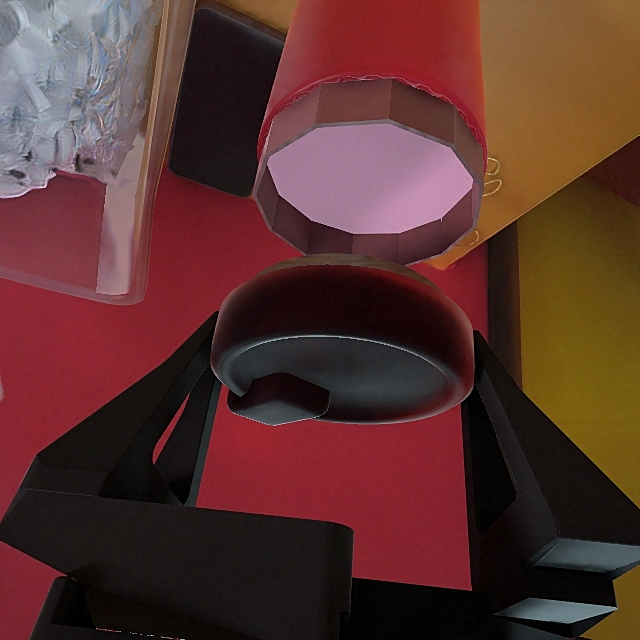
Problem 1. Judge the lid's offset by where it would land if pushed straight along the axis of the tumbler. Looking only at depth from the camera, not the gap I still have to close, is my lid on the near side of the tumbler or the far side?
It's on the far side.
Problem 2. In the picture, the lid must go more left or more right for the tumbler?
More right
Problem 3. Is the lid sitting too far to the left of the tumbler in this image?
Yes
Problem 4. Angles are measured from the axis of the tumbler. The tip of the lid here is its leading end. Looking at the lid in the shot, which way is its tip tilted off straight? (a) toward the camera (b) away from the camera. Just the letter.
b
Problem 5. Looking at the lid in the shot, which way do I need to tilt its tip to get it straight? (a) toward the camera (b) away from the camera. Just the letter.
a
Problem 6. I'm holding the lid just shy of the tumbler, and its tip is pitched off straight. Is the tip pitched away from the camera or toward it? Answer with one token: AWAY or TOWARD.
AWAY
